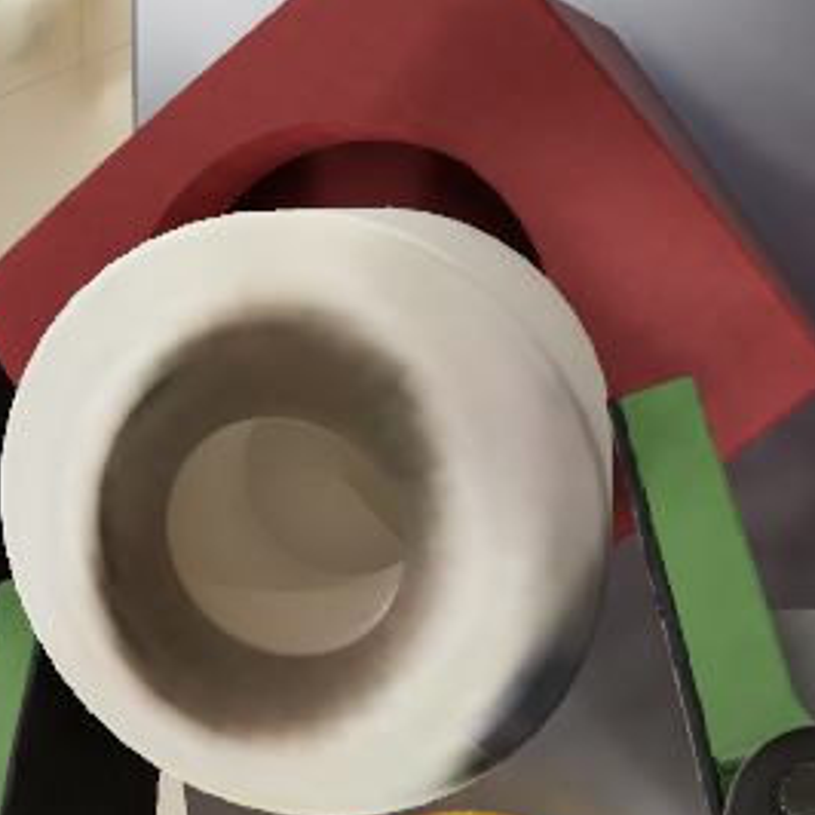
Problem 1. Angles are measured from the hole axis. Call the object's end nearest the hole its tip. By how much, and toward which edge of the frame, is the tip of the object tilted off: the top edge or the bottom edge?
5° toward the top edge

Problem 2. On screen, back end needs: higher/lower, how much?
Higher, 5°

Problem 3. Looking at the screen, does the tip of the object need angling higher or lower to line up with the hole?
Lower

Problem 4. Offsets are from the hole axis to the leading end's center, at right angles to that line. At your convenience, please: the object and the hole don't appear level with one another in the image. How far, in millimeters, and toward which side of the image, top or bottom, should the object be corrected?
Toward the top, 12.7 mm

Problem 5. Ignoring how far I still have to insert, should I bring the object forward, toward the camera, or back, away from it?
I should bring it back.
